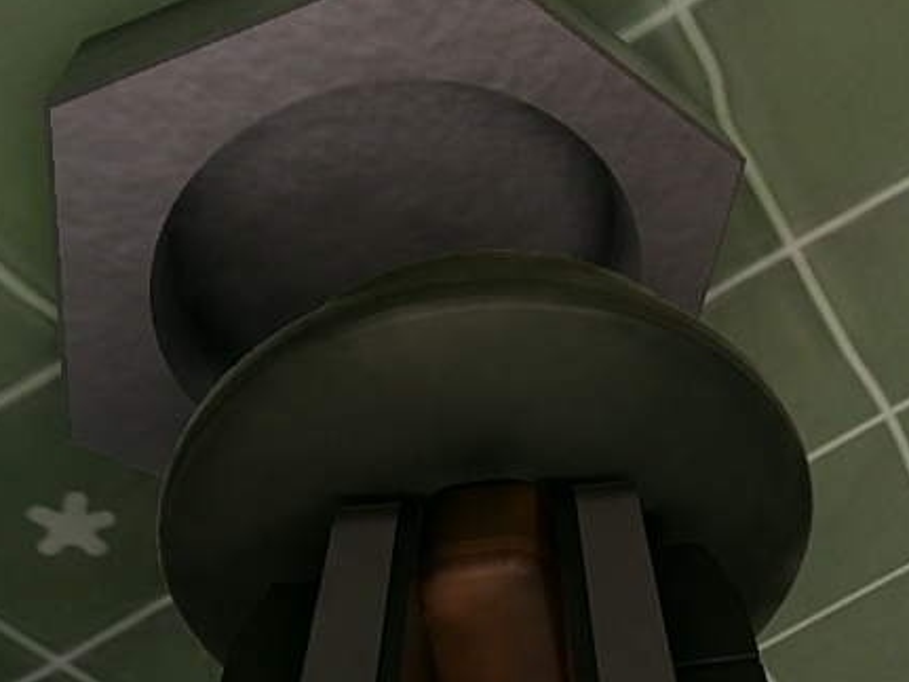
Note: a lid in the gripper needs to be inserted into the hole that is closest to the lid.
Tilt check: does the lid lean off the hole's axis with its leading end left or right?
right
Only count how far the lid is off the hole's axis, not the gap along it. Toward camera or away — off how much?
0.9 mm away from the camera.
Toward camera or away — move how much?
0.9 mm toward the camera.
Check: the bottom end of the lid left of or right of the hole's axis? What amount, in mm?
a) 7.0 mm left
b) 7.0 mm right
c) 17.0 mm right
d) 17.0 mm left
b
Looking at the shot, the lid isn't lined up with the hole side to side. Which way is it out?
Right
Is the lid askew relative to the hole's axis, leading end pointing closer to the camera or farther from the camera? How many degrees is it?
0.8° farther
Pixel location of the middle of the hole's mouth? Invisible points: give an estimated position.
(410, 301)
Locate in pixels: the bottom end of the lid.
(496, 448)
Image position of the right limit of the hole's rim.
(641, 262)
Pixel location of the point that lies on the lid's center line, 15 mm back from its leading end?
(497, 567)
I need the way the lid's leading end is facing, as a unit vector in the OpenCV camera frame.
[-0.10, -0.49, 0.87]
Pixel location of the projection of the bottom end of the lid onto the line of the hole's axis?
(427, 455)
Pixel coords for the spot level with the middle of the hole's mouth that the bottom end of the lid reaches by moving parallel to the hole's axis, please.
(466, 297)
